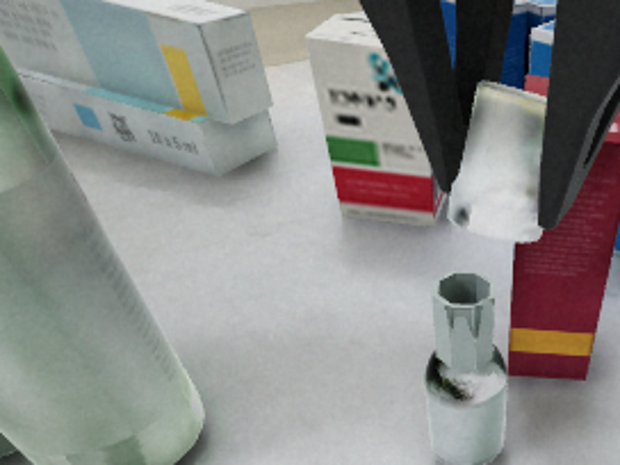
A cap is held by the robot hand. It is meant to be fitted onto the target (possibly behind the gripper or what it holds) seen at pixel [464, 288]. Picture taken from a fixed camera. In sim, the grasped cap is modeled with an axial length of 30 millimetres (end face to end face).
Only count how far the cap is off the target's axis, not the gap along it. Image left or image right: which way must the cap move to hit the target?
Image left

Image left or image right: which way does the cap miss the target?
Image right

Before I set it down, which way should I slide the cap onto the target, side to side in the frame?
Left

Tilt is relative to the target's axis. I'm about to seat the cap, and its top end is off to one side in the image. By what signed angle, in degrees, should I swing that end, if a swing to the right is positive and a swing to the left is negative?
-10.3°

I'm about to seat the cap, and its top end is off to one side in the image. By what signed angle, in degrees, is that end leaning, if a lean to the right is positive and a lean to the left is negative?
10.3°

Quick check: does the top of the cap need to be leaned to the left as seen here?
Yes.

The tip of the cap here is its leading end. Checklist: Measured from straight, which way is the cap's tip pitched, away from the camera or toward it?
The tip is pitched 14.0° toward the camera.

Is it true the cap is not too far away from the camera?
Yes

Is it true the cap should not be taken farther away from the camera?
No
